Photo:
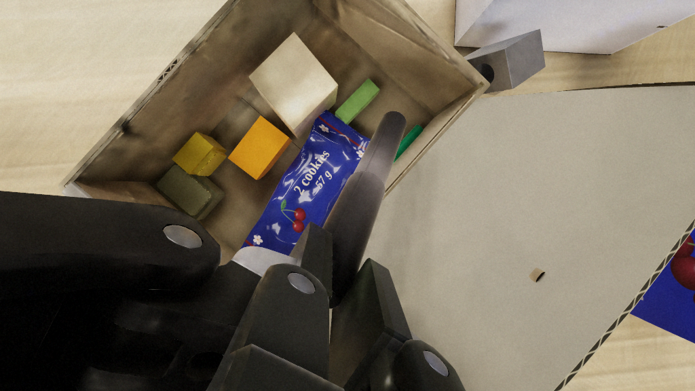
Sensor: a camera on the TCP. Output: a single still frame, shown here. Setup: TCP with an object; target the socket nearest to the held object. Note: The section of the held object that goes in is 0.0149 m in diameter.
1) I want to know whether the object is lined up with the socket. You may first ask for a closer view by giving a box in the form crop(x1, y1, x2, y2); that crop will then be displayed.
crop(280, 10, 550, 280)
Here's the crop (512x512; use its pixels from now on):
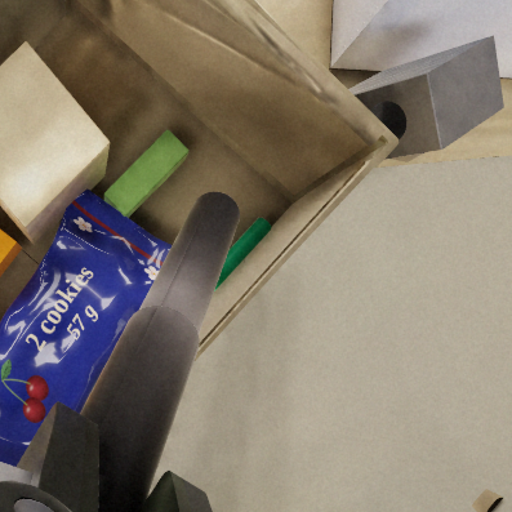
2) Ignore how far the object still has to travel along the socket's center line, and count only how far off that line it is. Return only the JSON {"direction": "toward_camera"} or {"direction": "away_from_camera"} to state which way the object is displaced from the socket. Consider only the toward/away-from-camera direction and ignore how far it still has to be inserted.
{"direction": "toward_camera"}
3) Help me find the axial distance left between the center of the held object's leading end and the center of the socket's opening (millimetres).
100 mm
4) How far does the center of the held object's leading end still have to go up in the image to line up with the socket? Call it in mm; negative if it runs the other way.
-3
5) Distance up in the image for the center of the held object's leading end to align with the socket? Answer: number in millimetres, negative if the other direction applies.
-3
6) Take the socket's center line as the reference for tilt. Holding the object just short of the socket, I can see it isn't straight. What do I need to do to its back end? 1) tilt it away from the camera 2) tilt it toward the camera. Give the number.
1
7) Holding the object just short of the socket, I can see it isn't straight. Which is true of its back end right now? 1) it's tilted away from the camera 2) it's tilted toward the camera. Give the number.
2
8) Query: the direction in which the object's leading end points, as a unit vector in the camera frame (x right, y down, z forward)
[0.30, -0.61, 0.74]
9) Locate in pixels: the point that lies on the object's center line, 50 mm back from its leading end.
(177,302)
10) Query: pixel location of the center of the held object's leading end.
(215,213)
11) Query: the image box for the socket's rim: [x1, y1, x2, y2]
[367, 101, 406, 143]
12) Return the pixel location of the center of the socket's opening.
(386,122)
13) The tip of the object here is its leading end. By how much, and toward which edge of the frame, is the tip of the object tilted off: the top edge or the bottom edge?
16° toward the top edge
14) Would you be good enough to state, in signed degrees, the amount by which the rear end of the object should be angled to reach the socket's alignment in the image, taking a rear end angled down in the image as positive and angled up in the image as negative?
-16°
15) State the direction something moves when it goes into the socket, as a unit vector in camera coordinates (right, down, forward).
[0.76, -0.51, 0.41]
